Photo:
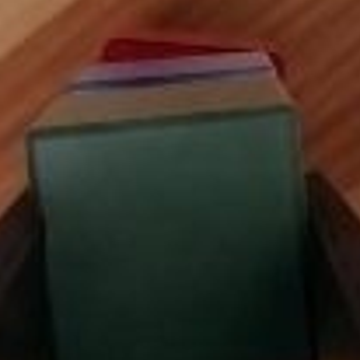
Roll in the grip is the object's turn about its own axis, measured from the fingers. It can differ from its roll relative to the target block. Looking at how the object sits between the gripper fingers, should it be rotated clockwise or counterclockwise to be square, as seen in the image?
Clockwise

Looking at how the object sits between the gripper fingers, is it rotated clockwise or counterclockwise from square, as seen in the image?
Counterclockwise
